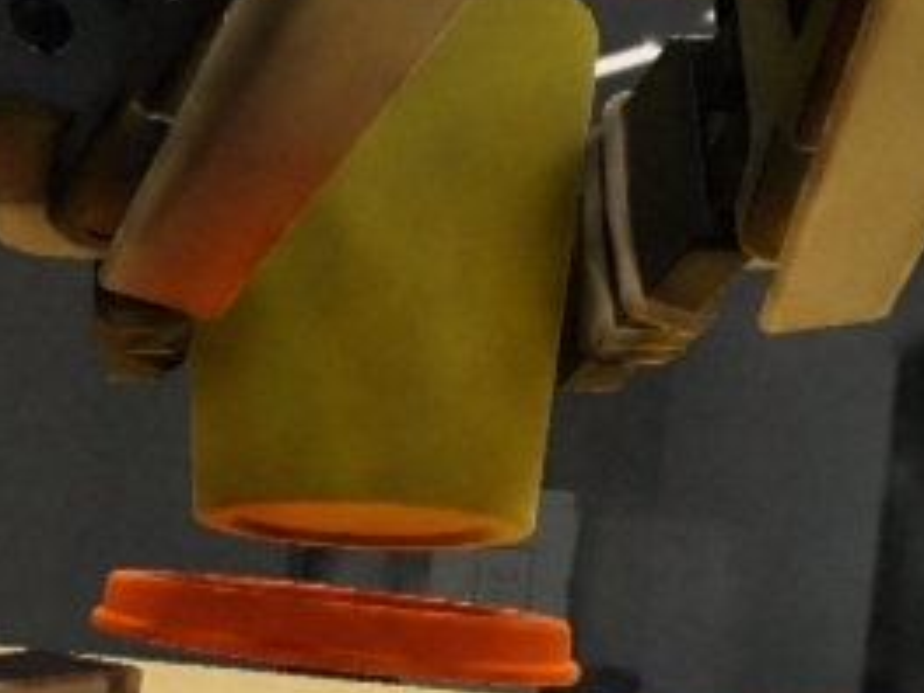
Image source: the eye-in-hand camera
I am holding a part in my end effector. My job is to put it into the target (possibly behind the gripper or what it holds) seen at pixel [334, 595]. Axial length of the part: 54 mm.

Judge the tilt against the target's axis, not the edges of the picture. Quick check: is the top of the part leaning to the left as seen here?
Yes.
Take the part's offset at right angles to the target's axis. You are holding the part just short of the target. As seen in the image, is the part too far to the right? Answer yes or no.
Yes
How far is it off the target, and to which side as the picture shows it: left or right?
1.9 mm to the right
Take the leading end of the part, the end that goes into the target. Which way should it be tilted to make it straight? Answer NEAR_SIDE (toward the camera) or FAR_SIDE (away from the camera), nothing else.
FAR_SIDE
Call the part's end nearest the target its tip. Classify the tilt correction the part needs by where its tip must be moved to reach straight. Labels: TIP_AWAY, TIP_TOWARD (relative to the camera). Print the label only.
TIP_AWAY
